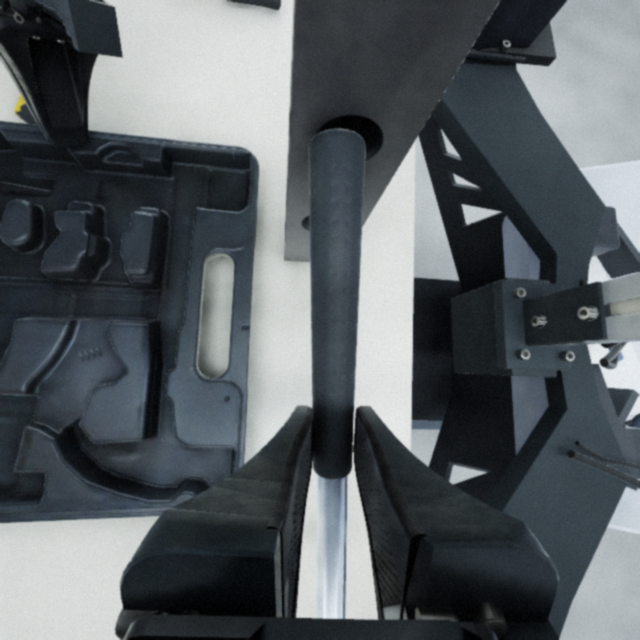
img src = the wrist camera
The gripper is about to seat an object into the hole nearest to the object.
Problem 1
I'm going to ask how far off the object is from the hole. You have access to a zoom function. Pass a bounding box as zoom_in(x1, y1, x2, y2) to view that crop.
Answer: zoom_in(150, 80, 470, 400)
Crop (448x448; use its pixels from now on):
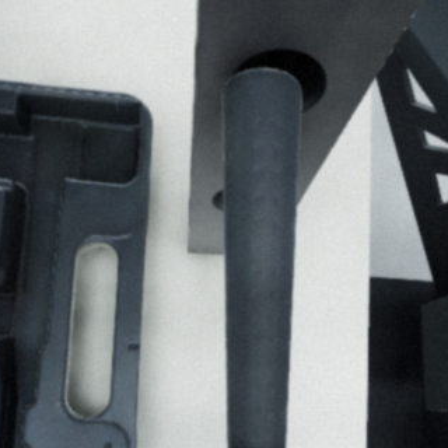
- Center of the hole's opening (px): [278, 88]
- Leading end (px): [261, 88]
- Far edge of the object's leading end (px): [262, 108]
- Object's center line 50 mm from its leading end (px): [258, 267]
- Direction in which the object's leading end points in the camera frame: [0.02, -1.00, -0.03]
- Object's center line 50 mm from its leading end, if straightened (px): [261, 260]
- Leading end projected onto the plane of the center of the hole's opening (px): [261, 81]
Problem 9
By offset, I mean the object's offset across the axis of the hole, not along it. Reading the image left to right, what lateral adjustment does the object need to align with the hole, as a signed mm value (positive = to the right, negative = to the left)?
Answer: +4.6 mm
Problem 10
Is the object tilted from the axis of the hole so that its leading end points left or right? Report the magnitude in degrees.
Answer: Right, 1 deg
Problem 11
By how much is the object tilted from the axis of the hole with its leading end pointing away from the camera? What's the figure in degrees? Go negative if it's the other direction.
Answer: -10
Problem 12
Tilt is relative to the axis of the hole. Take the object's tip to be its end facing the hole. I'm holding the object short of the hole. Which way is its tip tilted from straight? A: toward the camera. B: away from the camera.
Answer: A
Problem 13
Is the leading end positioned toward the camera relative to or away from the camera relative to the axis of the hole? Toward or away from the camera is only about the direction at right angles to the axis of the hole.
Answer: Toward
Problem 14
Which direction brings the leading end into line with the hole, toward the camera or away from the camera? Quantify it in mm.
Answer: Away, 2.9 mm
